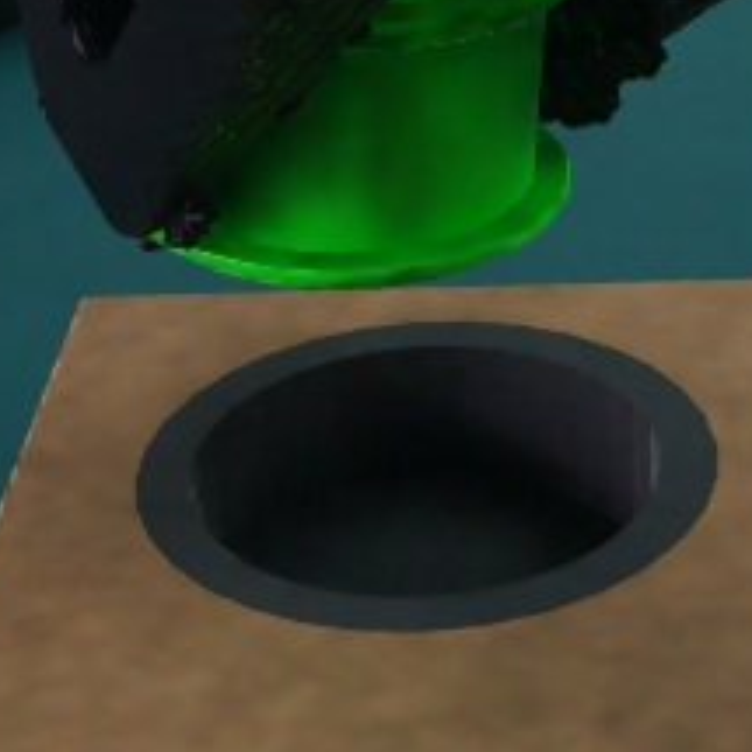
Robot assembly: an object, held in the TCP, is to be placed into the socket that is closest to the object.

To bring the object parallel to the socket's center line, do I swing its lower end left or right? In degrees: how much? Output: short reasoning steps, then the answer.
Lower end at (337, 194)
10 mm back along its center line: (341, 74)
If it were straight, that would be at (328, 74)
The difference has a component of 13.7 px right
At about 13.58 px/mm, that's 13.7 / 13.58 = 1.0 mm
Its upper end leans asin(1.0 / 10) = 6° that way, so its lower end points left
=> right, 6°
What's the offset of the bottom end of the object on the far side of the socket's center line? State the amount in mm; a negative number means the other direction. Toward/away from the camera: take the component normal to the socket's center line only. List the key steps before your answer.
Lower end at (337, 194), socket at (418, 462)
Gap along the axis ≈ 19.8 mm
Pushed straight in, it lands at (355, 412)
Its miss has a component of 54.3 px farther from the camera
Scale that way ≈ 6.62 px/mm
Offset = 54.3 / 6.62 = 8.2 mm
=> +8.2
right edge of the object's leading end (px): (565, 192)
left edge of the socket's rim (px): (187, 480)
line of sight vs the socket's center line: 57°
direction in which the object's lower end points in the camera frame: [0.07, 0.82, 0.56]
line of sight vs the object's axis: 63°
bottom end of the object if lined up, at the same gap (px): (404, 237)
